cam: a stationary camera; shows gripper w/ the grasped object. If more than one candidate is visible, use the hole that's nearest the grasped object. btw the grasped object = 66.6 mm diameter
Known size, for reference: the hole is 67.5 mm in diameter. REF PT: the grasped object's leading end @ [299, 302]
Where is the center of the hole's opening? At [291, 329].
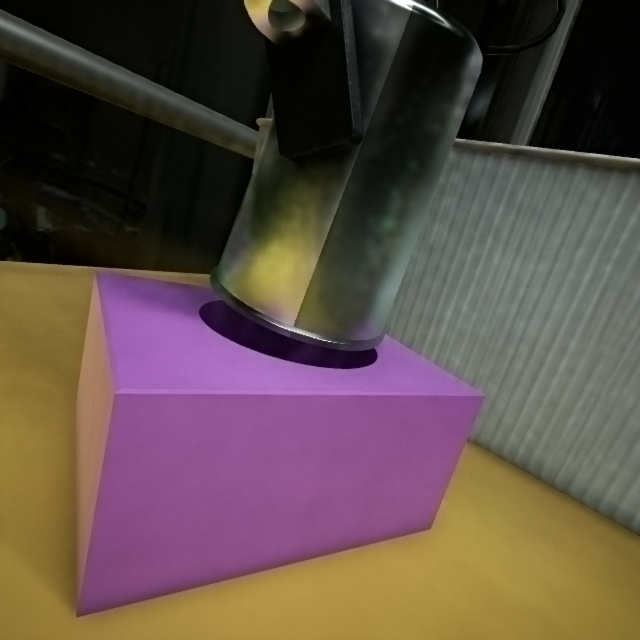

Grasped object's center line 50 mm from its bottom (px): [350, 168]
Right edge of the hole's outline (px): [377, 352]
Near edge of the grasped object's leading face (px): [289, 337]
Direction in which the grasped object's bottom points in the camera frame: [-0.35, 0.87, 0.34]
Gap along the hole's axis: 10.5 mm
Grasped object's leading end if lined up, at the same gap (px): [298, 302]
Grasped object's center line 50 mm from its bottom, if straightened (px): [337, 164]
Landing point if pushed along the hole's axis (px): [292, 329]
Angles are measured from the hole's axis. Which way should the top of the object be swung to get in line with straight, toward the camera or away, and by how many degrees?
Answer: Away from the camera, 6°
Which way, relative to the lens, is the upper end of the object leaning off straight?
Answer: Toward the lens
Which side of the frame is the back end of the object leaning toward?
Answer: Right
